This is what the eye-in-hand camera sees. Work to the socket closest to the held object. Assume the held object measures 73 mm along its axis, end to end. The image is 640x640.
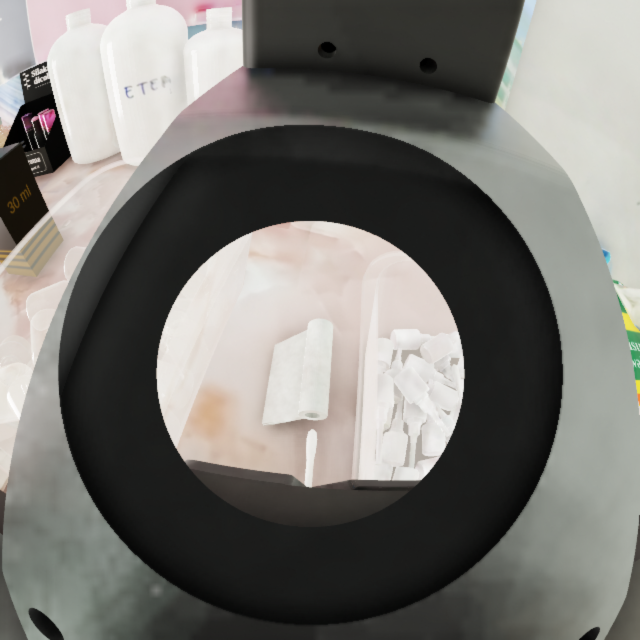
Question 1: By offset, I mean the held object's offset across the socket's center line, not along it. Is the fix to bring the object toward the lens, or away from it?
Away from the lens, 4.8 mm.
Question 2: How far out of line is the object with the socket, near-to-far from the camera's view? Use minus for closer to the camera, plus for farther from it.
-4.8 mm
